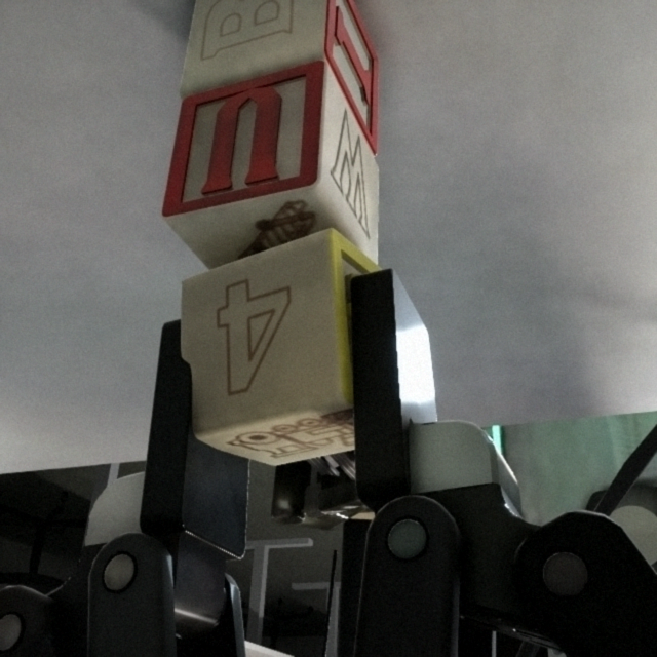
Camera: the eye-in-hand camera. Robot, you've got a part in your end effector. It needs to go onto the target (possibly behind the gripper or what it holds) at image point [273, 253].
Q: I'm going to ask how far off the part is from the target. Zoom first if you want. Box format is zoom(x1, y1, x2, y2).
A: zoom(120, 130, 530, 540)
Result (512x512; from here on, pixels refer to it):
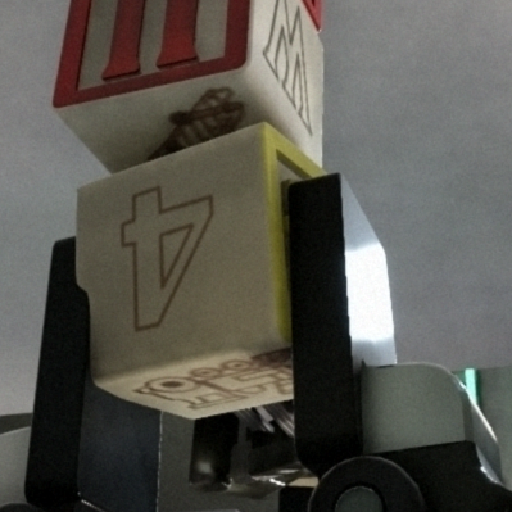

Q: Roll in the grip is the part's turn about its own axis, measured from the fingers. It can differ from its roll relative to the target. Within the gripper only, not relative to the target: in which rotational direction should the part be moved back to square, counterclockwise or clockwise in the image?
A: Clockwise

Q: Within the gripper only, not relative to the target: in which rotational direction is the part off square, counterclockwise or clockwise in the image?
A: Counterclockwise

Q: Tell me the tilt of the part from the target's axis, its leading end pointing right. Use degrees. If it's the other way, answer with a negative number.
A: -7

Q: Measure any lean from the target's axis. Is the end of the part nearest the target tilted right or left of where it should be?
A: left

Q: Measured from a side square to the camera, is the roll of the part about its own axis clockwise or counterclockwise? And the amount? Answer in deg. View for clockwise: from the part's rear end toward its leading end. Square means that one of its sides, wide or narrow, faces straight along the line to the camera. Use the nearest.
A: counterclockwise, 30 deg

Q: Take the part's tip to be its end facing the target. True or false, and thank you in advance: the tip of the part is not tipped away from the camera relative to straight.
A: True

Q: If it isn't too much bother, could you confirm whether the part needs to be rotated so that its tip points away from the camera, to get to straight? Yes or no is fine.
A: Yes

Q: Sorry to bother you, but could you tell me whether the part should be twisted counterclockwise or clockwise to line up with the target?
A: Clockwise

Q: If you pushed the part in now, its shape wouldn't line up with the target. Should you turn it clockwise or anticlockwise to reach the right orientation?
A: Turn it clockwise.

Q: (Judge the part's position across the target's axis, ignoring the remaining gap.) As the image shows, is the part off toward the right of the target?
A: Yes

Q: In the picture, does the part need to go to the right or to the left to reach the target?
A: It needs to go to the left.
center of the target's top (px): [191, 153]
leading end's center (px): [219, 188]
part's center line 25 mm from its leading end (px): [230, 355]
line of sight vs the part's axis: 64 deg
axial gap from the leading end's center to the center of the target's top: 5.3 mm
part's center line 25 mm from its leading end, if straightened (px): [207, 349]
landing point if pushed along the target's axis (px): [222, 158]
